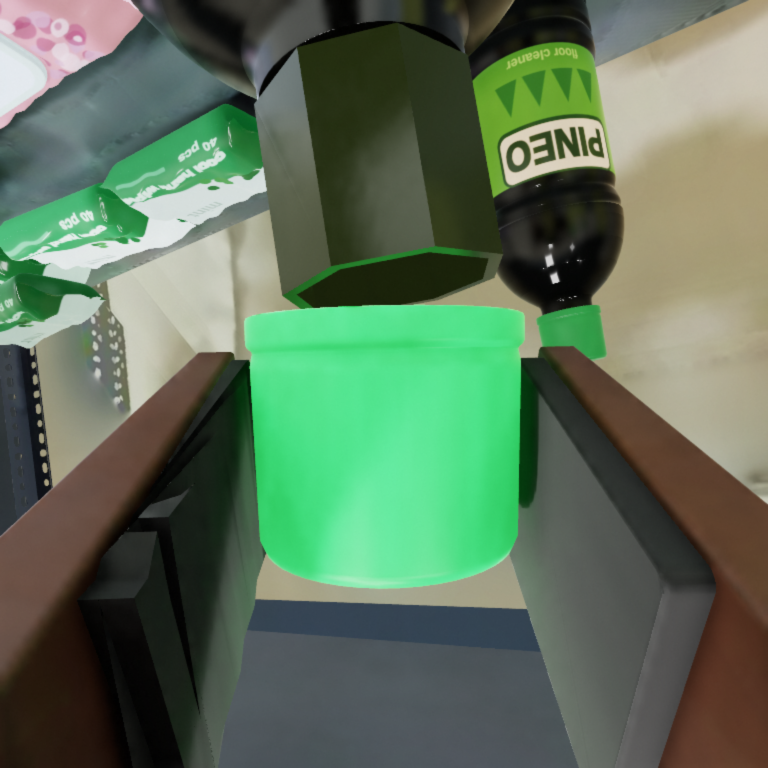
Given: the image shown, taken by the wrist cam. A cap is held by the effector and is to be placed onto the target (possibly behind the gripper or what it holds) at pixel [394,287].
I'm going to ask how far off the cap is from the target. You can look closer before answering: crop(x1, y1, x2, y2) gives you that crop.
crop(120, 180, 580, 640)
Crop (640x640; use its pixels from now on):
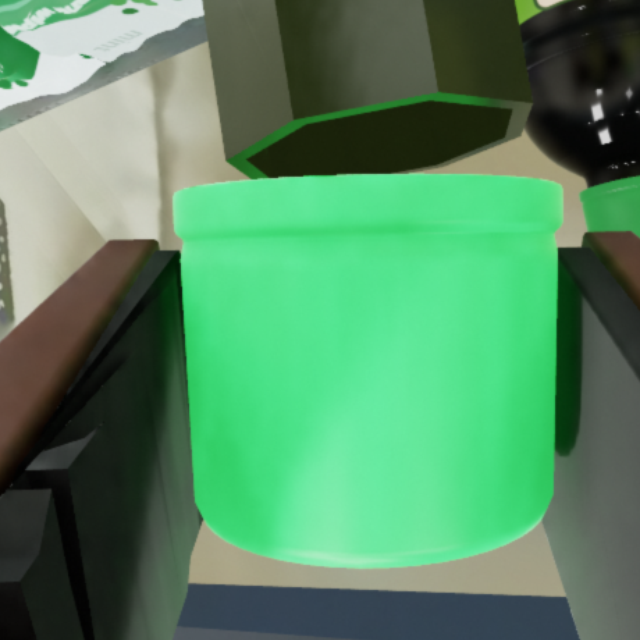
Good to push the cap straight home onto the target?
No. Tilt the cap's tail end 8° right and 6° toward the camera, pivoting on its leading end. Move the cap 1.7 mm right. Then guide it straight on.
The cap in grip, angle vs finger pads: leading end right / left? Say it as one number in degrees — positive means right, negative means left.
0
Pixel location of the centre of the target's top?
(381, 149)
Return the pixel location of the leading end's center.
(367, 191)
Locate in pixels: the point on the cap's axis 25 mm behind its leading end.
(374, 498)
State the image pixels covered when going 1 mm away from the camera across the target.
3.0
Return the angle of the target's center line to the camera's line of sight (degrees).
76°
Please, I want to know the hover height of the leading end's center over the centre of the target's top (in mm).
3.2 mm
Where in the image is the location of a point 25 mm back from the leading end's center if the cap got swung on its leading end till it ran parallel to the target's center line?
(418, 504)
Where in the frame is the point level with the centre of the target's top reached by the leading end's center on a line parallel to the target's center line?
(361, 152)
